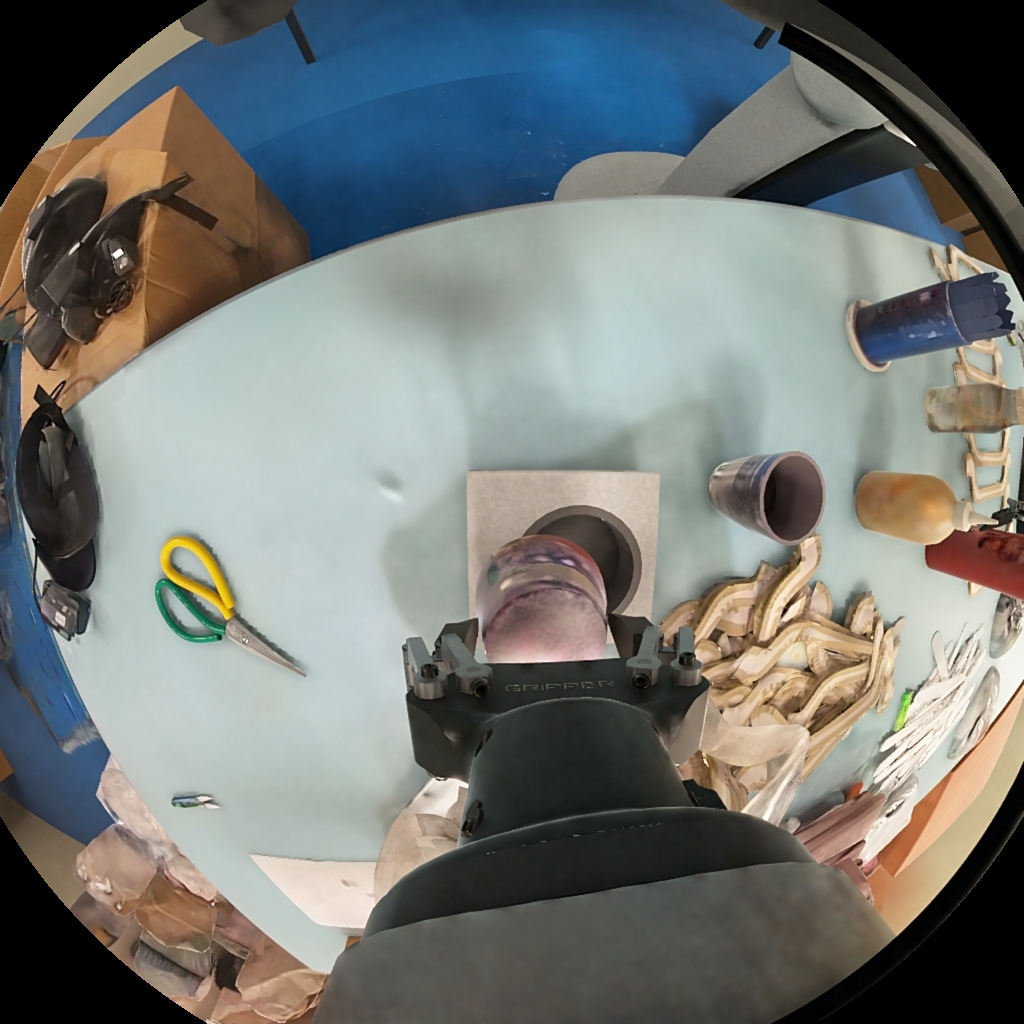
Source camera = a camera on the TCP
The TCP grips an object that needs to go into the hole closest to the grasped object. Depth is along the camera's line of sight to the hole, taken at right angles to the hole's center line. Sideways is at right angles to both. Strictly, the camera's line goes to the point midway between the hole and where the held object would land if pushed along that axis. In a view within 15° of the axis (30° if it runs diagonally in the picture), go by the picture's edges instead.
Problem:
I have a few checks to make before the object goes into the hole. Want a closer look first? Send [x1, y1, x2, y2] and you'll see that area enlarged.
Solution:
[300, 400, 660, 760]
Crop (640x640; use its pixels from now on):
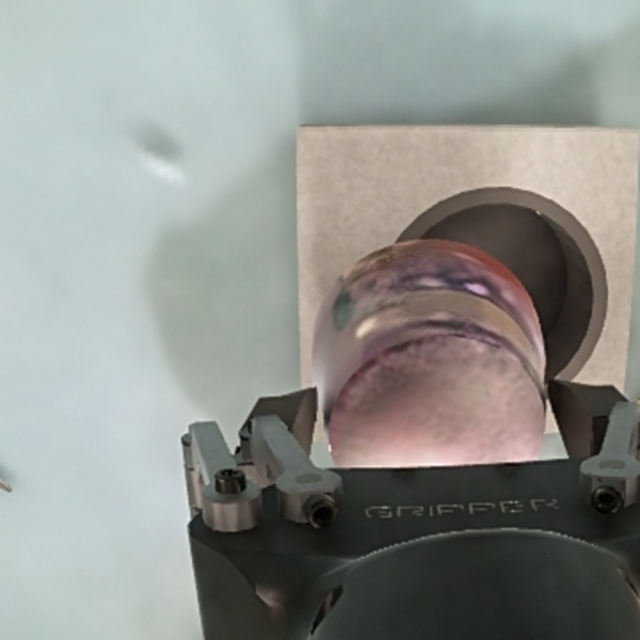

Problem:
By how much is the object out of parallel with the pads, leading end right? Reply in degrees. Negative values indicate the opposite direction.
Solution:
-1

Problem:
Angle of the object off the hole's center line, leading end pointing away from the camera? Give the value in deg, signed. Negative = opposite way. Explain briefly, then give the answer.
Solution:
Leading end at (426, 350)
50 mm back along its center line: (435, 417)
If it were straight, that would be at (444, 406)
The difference has a component of 6.4 px away from the camera
At about 3.07 px/mm, that's 6.4 / 3.07 = 2.1 mm
Its rear end leans asin(2.1 / 50) = 2° that way, so its leading end points toward the camera
Answer: -2

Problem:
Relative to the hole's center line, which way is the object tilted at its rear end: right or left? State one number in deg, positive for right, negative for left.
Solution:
-4

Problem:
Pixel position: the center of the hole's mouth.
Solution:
(494, 306)

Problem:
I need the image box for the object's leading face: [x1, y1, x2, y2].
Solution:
[310, 239, 539, 449]

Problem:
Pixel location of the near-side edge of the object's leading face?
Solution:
(371, 252)

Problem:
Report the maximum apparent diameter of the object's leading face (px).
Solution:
229

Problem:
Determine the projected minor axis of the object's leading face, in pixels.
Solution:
208

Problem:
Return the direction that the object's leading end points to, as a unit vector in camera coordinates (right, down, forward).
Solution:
[0.01, -0.20, 0.98]

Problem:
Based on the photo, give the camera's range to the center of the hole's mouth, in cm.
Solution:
29.8 cm

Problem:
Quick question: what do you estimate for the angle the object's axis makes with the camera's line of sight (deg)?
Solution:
24

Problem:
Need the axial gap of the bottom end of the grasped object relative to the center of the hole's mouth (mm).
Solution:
35.0

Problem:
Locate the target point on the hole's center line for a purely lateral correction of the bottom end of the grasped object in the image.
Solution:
(513, 332)

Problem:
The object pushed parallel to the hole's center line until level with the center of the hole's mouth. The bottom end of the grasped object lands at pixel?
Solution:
(417, 322)
